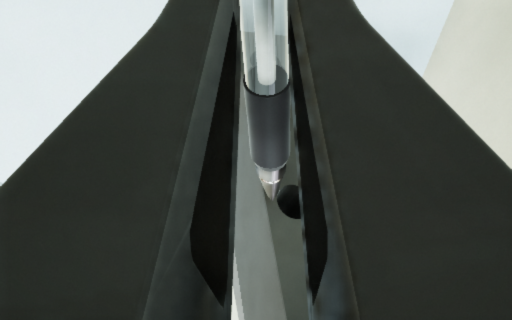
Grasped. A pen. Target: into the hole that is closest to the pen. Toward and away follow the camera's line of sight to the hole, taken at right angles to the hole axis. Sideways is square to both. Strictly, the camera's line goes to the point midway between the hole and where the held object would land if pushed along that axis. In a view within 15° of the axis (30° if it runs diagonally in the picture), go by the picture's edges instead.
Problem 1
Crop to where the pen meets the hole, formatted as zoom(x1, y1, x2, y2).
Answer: zoom(190, 60, 390, 260)
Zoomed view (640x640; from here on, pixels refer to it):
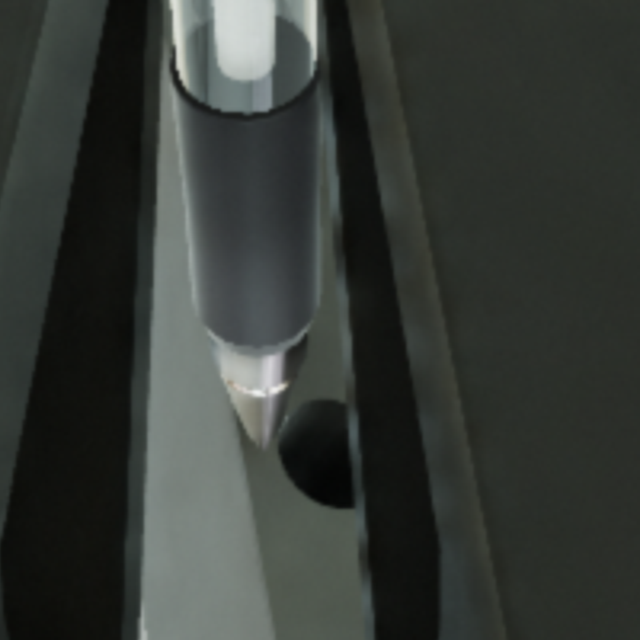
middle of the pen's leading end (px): (263, 446)
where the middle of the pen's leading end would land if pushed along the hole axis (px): (258, 453)
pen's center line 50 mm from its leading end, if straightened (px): (502, 148)
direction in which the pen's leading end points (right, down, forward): [0.05, 0.56, 0.82]
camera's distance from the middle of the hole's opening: 16.9 cm
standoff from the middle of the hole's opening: 1.4 mm
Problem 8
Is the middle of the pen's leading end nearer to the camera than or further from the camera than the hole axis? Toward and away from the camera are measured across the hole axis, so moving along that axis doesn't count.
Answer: nearer
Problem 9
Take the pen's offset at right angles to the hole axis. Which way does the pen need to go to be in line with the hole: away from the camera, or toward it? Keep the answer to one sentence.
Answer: It needs to go away from the camera.
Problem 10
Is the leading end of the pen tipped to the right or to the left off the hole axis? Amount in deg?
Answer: right, 19°
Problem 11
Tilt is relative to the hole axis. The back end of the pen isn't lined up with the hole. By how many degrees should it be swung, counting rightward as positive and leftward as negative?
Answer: +19°
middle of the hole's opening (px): (334, 453)
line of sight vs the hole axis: 34°
